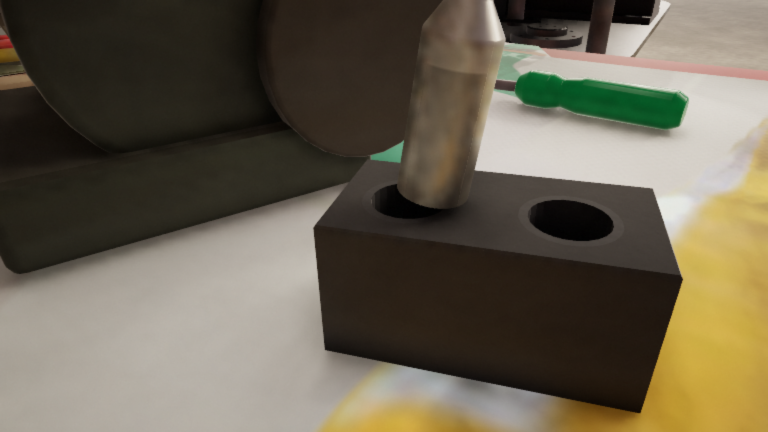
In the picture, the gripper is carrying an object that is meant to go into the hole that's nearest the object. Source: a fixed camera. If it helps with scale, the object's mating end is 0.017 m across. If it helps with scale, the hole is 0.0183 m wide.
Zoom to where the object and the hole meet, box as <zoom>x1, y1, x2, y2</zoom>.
<zoom>270, 0, 570, 300</zoom>
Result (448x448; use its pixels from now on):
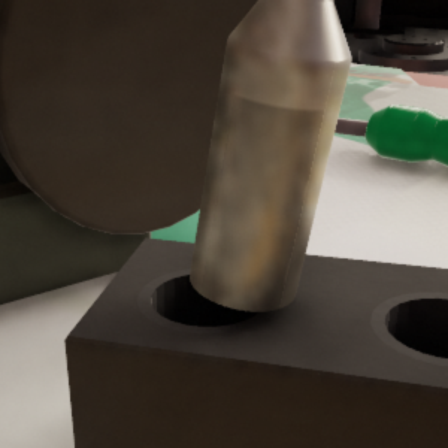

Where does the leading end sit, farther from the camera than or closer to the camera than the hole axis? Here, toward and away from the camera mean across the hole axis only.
closer

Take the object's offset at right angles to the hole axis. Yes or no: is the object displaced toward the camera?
Yes

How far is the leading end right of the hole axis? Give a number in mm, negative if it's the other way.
5

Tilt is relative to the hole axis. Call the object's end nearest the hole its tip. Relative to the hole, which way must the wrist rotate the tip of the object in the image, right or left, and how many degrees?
Right, 8.4 degrees

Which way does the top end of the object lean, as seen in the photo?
Right
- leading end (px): (242, 286)
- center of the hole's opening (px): (207, 298)
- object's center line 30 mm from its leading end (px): (280, 94)
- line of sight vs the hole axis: 62.5 degrees
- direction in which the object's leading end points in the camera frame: [-0.13, 0.85, 0.51]
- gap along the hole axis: 3 mm
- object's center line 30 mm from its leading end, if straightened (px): (248, 91)
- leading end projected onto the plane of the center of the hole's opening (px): (241, 302)
